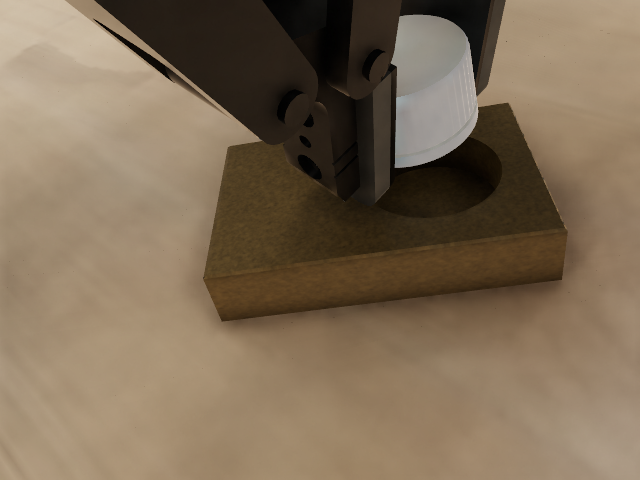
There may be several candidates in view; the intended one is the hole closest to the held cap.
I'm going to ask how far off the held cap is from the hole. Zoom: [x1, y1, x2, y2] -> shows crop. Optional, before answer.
[270, 0, 600, 330]
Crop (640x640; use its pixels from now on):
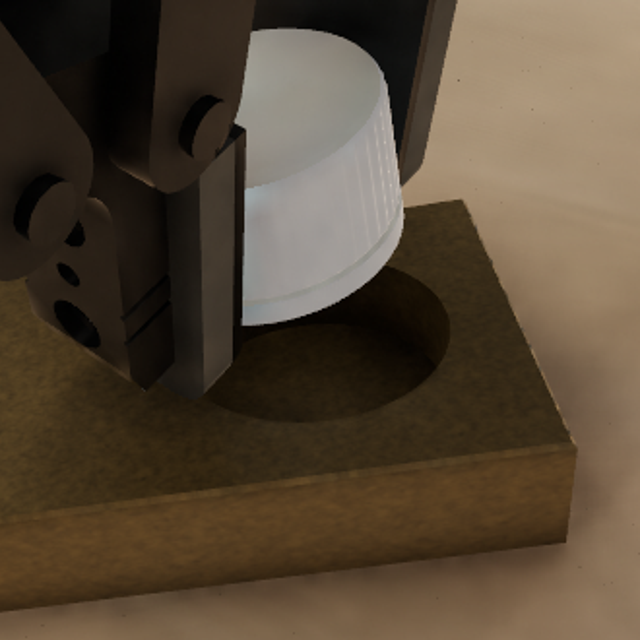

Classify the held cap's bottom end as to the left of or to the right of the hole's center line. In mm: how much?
3.7 mm left

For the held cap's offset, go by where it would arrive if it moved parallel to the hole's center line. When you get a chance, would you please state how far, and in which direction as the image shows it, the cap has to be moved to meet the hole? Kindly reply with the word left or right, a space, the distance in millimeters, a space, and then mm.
right 3.7 mm

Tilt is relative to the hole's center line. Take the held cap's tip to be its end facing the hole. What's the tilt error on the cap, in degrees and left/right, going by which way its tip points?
5° right

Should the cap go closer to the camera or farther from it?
Closer

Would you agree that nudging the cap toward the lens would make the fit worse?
No

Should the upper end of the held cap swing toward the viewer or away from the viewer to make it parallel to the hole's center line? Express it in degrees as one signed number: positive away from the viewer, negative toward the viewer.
+6

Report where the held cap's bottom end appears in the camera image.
(269, 234)

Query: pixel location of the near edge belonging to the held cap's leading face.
(276, 323)

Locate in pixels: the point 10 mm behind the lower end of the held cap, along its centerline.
(254, 164)

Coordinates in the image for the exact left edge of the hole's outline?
(175, 346)

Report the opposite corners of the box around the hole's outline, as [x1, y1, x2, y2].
[175, 257, 450, 422]

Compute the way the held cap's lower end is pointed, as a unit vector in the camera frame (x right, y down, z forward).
[0.27, 0.64, 0.72]

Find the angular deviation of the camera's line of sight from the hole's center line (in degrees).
53

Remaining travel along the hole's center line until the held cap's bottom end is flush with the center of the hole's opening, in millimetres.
12.1 mm

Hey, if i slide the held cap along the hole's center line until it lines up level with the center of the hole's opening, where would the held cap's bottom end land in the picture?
(277, 318)

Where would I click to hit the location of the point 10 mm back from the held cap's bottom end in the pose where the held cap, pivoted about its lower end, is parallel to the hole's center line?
(261, 157)
